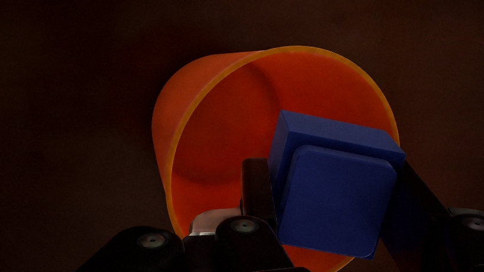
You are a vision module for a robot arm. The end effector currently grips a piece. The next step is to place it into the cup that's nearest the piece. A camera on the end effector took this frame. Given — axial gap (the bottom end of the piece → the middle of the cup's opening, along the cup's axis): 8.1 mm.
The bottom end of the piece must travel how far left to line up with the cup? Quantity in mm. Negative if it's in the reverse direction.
6

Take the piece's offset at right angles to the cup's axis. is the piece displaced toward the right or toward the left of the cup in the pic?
toward the right

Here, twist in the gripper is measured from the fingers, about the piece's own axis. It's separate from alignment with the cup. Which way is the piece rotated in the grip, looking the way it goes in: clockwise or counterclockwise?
clockwise

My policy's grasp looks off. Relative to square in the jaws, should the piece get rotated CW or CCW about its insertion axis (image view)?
CCW

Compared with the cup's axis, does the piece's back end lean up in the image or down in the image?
Down

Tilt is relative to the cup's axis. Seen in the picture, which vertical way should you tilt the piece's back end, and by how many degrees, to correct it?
Up, 6°

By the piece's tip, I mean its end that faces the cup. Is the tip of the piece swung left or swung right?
It's swung right.

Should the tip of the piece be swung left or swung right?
It should be swung left.

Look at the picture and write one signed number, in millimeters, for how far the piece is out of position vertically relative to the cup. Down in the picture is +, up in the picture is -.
-3 mm
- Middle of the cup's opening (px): (289, 172)
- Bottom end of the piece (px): (319, 170)
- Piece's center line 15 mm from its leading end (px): (329, 191)
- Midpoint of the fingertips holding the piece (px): (321, 186)
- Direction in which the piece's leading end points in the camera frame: [-0.05, -0.28, 0.96]
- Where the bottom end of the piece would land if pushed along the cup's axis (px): (307, 162)
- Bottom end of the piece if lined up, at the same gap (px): (300, 180)
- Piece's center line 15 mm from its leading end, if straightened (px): (343, 185)
